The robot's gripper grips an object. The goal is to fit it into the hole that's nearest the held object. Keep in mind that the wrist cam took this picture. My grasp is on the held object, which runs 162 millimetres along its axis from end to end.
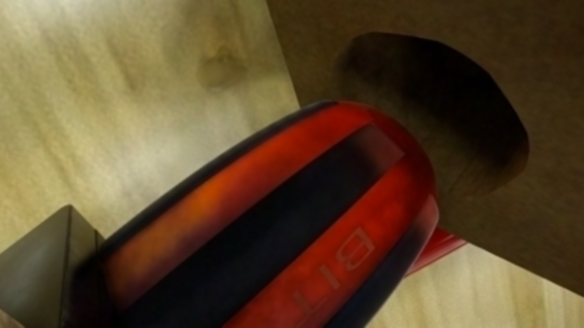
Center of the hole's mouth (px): (412, 119)
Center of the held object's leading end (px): (394, 142)
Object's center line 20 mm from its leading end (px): (295, 228)
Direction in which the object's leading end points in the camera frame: [0.77, -0.61, 0.16]
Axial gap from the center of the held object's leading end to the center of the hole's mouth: 5 mm
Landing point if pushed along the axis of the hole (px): (412, 120)
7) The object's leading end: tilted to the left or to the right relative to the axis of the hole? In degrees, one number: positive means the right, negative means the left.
7
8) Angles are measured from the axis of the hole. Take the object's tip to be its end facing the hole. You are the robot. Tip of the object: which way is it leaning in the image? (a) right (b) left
a
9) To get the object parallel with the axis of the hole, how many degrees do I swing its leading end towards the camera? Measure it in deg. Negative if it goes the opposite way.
-12
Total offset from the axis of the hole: 0 mm
